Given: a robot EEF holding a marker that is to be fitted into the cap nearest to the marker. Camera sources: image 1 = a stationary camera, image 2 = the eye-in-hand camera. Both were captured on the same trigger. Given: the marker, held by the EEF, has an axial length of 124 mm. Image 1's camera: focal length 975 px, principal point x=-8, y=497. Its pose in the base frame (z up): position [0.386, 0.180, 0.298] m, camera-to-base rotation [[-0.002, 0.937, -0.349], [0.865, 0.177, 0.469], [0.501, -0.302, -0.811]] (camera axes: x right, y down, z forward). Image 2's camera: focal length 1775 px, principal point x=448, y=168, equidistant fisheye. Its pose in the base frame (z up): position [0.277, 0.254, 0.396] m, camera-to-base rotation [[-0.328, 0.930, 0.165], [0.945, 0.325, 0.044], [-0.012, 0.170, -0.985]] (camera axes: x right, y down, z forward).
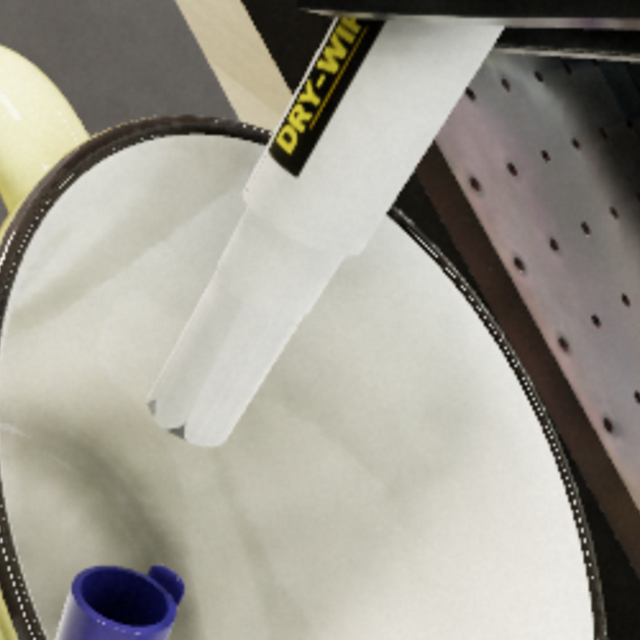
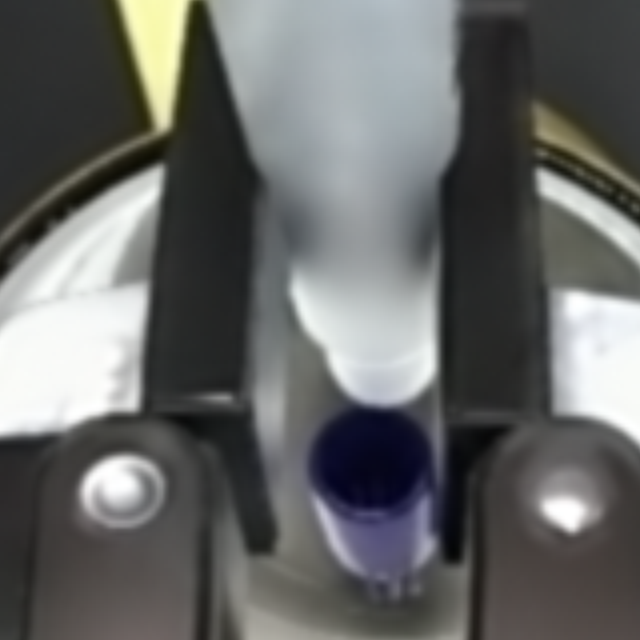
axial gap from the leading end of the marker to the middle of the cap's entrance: 28.5 mm
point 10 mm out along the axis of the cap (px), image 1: x=143, y=542
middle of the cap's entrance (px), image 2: x=370, y=462
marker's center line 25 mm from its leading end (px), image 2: x=375, y=297
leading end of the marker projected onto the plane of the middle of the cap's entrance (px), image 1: x=130, y=583
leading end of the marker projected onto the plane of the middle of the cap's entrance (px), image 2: x=396, y=445
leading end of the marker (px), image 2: x=383, y=353

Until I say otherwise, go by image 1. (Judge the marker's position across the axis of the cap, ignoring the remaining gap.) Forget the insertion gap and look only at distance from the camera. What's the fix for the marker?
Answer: Move it toward the camera.

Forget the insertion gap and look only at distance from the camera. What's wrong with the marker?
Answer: Too far from the camera.
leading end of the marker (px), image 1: x=186, y=417
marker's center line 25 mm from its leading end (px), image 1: x=280, y=256
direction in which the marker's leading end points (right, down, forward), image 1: [-0.32, 0.71, 0.62]
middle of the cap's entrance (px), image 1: x=124, y=596

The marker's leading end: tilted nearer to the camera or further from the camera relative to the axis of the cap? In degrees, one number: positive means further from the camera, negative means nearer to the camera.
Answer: 5.6

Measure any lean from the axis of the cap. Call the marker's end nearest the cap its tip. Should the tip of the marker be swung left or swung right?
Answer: It should be swung right.

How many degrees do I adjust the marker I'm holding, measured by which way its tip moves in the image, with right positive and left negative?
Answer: 9.9°
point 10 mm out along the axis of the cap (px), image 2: x=365, y=433

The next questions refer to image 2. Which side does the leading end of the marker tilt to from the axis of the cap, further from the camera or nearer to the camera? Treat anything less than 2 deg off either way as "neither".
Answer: further

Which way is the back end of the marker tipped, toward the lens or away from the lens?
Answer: Toward the lens
